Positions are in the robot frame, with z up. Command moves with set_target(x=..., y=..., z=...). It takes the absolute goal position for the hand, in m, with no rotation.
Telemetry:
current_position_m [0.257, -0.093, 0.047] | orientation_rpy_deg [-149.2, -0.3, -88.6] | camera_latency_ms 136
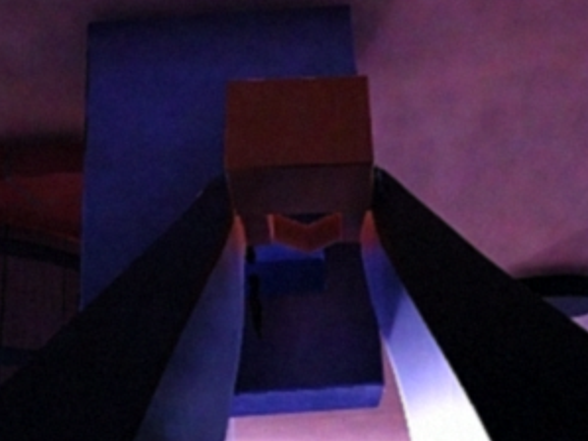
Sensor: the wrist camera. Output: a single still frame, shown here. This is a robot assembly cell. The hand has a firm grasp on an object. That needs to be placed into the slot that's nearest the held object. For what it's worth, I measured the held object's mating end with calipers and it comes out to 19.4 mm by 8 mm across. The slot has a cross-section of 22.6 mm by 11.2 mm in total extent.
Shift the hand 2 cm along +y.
set_target(x=0.257, y=-0.073, z=0.047)
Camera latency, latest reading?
136 ms
